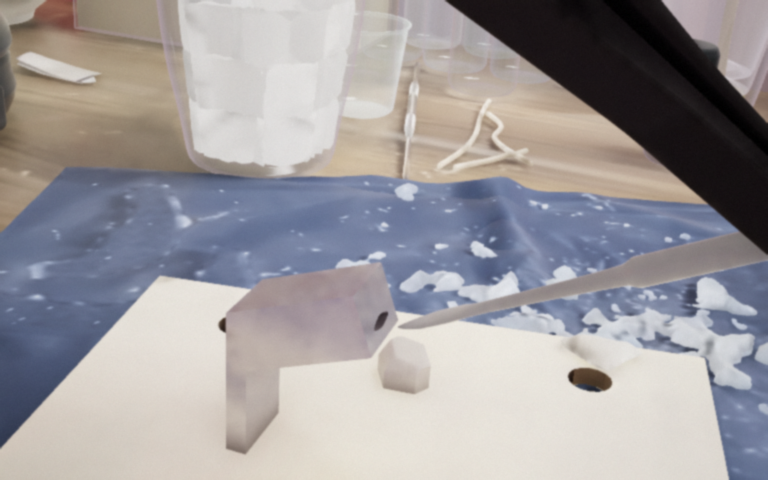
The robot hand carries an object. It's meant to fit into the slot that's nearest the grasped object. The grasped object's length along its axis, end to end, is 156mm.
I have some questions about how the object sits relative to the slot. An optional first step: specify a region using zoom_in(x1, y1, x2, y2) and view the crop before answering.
zoom_in(350, 220, 540, 410)
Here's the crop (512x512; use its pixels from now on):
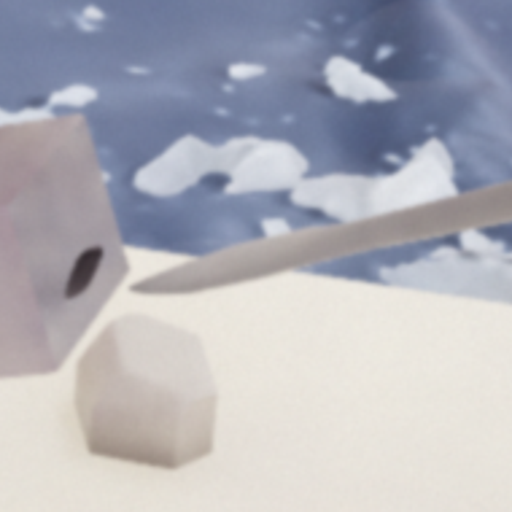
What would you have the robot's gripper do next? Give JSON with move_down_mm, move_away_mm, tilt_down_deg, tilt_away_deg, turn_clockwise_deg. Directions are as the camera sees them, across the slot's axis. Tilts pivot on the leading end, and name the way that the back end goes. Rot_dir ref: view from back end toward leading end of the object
{"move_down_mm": -1.6, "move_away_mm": -0.6, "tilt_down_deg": 5, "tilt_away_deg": 13, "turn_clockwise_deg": 0}
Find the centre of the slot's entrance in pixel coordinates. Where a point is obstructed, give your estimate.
(83,271)
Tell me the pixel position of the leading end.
(129,288)
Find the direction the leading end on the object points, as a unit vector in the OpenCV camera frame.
[-0.78, 0.22, 0.58]
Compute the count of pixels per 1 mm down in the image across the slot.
13.7
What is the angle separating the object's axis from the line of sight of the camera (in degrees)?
54
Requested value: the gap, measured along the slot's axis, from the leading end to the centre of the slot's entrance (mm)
3.2
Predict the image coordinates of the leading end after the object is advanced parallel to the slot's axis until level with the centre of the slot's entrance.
(90,293)
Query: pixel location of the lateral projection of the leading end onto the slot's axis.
(123,266)
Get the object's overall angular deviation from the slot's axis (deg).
14
